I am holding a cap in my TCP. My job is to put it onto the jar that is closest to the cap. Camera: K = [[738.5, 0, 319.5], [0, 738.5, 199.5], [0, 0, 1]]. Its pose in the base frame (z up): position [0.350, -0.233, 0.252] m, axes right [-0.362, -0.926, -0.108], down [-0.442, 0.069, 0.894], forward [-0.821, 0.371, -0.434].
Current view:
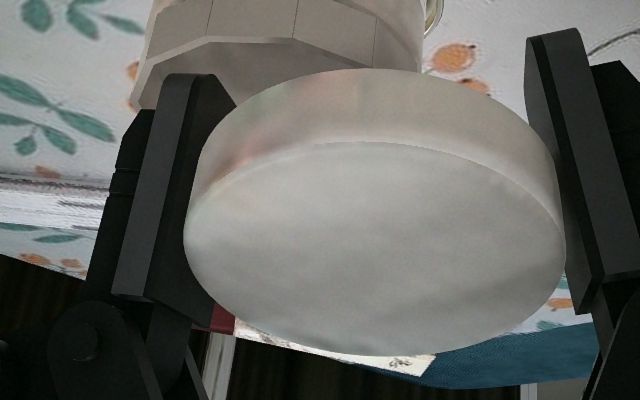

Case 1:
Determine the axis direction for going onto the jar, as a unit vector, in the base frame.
[0.00, 0.00, -1.00]
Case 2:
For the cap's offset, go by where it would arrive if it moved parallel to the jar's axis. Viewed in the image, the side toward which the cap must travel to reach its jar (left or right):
Left
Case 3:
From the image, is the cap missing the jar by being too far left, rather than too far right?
No
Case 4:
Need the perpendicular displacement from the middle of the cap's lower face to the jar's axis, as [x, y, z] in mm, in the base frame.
[2.1, 18.4, 0.0]
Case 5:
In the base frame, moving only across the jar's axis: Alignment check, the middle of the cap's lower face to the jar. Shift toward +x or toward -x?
+x
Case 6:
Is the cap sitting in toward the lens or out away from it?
in
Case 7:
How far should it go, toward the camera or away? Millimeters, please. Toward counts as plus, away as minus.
-6 mm
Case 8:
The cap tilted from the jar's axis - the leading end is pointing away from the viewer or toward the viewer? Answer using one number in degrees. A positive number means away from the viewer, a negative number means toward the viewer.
13
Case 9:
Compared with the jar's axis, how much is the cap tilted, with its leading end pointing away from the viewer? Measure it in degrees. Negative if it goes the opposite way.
13
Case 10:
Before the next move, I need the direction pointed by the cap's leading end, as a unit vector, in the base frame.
[-0.20, 0.10, -0.98]
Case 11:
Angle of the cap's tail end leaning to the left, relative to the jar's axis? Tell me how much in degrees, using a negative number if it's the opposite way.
0
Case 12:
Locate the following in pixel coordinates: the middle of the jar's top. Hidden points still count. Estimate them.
(273, 126)
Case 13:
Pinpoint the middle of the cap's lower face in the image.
(373, 202)
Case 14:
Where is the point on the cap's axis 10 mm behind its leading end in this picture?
(370, 255)
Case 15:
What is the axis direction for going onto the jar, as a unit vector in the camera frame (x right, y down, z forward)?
[0.11, -0.89, 0.43]
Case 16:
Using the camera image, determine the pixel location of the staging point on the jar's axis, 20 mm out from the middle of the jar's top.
(256, 233)
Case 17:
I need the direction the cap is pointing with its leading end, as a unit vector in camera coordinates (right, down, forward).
[0.09, -0.78, 0.62]
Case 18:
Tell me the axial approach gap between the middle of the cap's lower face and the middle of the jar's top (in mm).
15 mm
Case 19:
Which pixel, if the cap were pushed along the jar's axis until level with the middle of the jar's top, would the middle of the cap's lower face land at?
(380, 121)
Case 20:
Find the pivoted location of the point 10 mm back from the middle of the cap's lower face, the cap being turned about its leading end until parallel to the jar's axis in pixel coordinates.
(368, 262)
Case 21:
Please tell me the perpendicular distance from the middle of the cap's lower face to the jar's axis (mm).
18 mm
